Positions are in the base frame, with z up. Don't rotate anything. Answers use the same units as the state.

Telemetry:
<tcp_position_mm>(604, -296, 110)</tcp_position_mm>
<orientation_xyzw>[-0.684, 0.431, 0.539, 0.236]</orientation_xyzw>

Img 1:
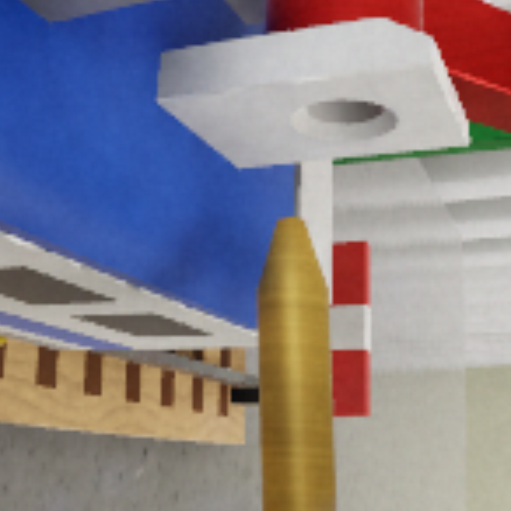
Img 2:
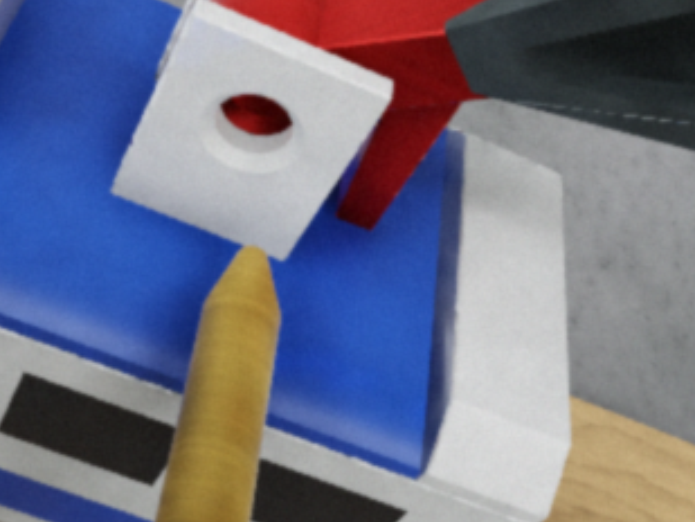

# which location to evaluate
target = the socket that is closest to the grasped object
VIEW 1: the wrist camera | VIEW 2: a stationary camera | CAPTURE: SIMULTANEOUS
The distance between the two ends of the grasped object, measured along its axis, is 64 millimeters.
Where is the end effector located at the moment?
(604, -296, 110)
